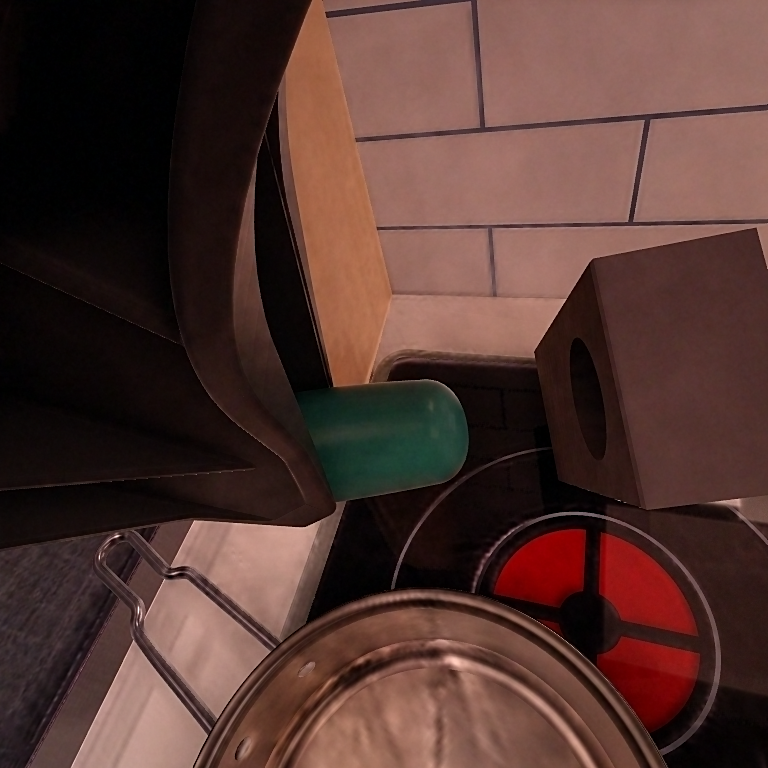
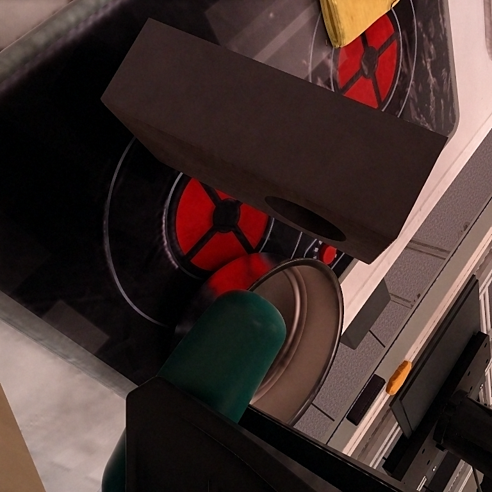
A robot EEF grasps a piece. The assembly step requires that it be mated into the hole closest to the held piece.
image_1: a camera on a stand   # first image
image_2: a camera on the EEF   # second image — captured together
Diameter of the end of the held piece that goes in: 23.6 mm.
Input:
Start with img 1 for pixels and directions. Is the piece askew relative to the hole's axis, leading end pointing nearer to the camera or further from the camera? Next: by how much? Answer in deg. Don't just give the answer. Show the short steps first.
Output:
Leading end at [467, 426]
30 mm back along its center line: [334, 445]
If it were straight, that would be at [332, 446]
The difference has a component of 1.8 px further from the camera
At about 1.14 px/mm, that's 1.8 / 1.14 = 1.6 mm
Its rear end leans asin(1.6 / 30) = 3° that way, so its leading end points nearer to the camera
Final answer: nearer, 3°
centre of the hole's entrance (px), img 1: [586, 398]
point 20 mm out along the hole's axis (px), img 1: [489, 413]
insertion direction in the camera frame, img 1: [0.98, -0.16, -0.14]
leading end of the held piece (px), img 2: [262, 297]
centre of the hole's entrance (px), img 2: [304, 219]
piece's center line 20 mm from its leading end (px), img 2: [225, 358]
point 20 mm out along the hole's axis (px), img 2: [271, 281]
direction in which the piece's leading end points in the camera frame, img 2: [0.52, -0.85, 0.08]
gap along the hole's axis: 25.0 mm
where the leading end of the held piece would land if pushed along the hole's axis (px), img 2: [304, 220]
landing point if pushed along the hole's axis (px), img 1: [587, 407]
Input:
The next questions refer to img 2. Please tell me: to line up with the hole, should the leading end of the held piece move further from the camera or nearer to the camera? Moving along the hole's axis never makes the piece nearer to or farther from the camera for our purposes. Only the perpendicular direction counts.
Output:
nearer
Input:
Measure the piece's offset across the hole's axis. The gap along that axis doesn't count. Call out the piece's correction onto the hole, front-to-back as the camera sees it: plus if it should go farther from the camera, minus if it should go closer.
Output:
-1.9 mm
